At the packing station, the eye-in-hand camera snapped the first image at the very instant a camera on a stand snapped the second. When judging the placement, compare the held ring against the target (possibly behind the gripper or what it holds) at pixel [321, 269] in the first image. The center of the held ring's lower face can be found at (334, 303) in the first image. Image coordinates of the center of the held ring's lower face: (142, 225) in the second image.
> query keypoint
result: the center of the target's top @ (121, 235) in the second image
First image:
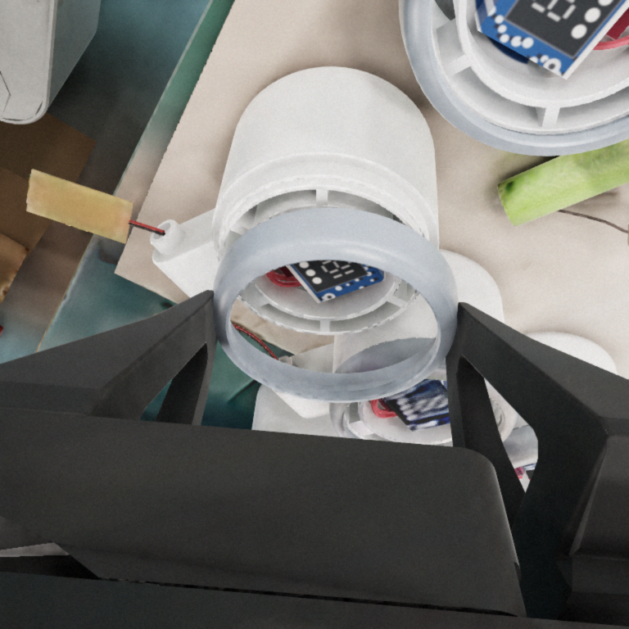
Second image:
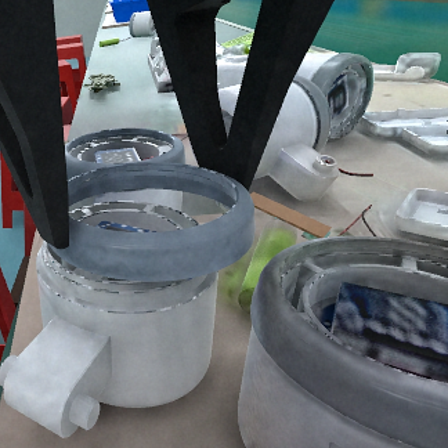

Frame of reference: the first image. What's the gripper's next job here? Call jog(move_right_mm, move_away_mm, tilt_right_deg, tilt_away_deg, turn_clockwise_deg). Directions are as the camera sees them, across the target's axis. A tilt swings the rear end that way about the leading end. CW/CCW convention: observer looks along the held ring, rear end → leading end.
jog(-3.8, -5.9, 0, 2, 0)
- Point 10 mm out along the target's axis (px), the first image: (319, 299)
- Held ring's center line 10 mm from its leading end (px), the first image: (332, 333)
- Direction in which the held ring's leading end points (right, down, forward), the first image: [0.07, -0.73, 0.67]
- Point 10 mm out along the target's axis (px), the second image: (121, 207)
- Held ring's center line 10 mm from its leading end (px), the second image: (142, 196)
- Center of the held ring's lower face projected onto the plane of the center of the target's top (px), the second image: (142, 240)
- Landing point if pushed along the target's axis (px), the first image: (335, 287)
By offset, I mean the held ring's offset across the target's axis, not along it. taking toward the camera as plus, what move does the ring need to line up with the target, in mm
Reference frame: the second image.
-3.0 mm
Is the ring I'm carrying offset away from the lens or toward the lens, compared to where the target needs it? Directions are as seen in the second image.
It's offset toward the lens.
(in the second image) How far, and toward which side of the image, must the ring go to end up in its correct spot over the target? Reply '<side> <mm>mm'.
left 6.4mm
